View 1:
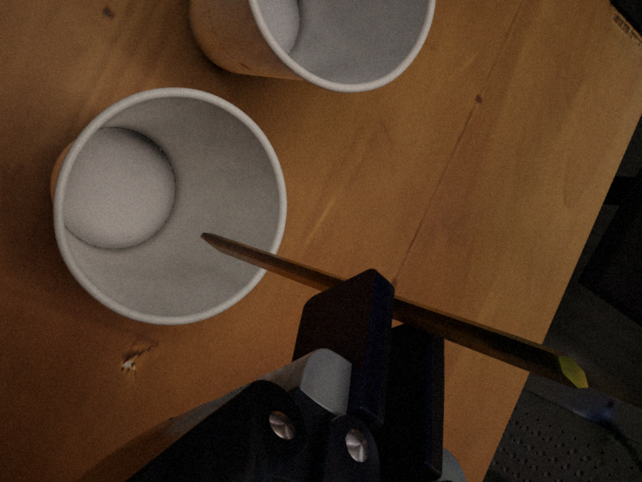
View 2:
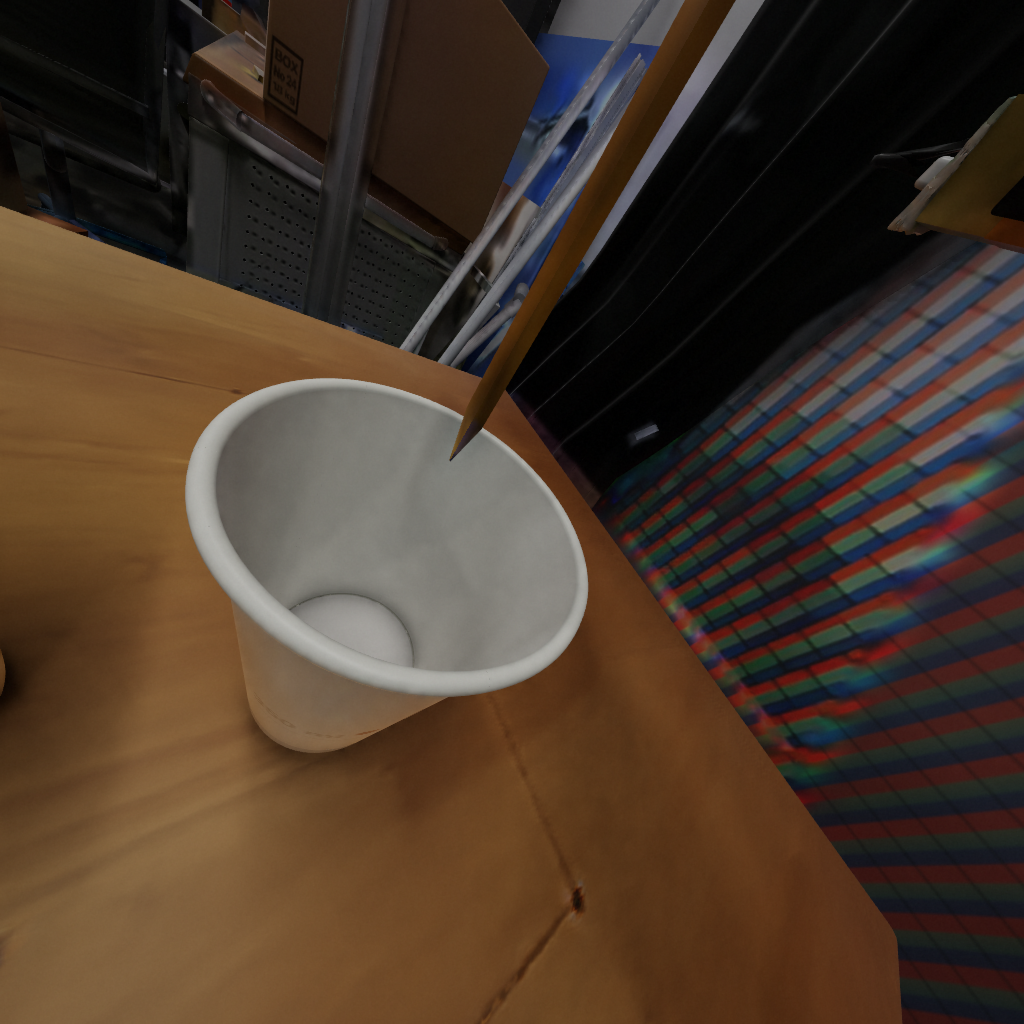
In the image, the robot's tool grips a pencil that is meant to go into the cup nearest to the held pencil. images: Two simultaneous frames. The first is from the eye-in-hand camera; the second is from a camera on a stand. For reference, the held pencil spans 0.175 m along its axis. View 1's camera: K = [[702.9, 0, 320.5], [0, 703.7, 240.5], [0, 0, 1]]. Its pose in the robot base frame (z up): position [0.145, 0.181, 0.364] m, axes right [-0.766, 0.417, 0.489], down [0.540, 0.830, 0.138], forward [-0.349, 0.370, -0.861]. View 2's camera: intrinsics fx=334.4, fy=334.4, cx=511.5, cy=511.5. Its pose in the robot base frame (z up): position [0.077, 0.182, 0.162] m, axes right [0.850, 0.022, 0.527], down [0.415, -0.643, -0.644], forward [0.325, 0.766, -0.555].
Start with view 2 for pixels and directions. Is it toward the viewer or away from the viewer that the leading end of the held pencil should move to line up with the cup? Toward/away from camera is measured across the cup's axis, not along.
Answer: Toward
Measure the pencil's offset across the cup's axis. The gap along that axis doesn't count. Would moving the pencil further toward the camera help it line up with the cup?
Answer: Yes
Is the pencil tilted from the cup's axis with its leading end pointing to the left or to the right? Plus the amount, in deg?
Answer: Right, 0.6 degrees
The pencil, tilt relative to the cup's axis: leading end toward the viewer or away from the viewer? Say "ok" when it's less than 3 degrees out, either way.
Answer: ok
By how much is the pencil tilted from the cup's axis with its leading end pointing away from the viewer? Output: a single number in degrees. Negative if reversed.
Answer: 0.1
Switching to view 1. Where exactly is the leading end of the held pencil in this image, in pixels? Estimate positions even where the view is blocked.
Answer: [200, 237]
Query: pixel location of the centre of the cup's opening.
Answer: [180, 210]
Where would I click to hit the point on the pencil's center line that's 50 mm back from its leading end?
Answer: [256, 257]
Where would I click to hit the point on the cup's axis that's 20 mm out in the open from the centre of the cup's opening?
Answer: [199, 215]
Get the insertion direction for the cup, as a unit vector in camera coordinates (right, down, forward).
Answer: [-0.49, -0.14, 0.86]
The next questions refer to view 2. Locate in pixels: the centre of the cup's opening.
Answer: [443, 493]
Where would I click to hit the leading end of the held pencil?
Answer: [449, 460]
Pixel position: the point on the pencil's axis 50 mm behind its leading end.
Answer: [561, 262]
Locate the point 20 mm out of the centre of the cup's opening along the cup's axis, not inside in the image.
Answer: [483, 429]
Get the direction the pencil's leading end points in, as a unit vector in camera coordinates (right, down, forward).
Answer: [-0.52, 0.65, 0.56]
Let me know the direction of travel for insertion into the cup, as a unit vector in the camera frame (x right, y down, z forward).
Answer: [-0.53, 0.64, 0.56]
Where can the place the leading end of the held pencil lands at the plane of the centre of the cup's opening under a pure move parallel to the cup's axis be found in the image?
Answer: [448, 463]
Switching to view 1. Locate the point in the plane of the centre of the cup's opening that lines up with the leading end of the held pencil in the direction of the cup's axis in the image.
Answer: [199, 236]
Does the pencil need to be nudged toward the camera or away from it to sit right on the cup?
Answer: Toward it
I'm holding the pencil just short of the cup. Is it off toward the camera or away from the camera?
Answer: It's off away from the camera.
